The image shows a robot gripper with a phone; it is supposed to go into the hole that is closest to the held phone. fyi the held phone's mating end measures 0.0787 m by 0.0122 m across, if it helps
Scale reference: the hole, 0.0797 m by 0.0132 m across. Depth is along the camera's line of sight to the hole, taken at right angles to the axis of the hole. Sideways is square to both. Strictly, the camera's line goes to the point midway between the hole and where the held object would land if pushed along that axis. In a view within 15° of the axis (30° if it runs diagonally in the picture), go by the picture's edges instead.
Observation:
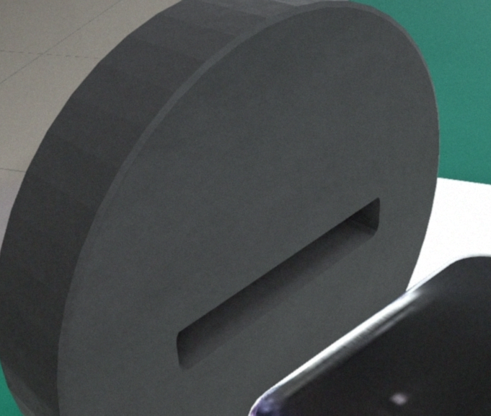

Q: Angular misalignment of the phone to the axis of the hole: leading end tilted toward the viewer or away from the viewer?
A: Away
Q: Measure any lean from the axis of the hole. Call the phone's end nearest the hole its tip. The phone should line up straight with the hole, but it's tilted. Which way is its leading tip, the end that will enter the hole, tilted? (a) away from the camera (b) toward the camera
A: a
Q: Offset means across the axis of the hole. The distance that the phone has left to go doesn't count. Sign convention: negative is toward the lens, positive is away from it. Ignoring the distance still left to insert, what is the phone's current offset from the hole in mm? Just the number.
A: -18.4
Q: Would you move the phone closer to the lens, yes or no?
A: No
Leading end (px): x=363, y=340
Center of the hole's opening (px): x=289, y=277
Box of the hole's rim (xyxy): [175, 195, 380, 375]
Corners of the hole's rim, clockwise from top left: x=175, y=334, x=380, y=195, x=378, y=232, x=180, y=375
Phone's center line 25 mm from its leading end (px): x=464, y=392
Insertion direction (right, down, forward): [-0.68, -0.35, 0.64]
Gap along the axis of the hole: 35.4 mm
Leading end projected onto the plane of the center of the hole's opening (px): x=246, y=273
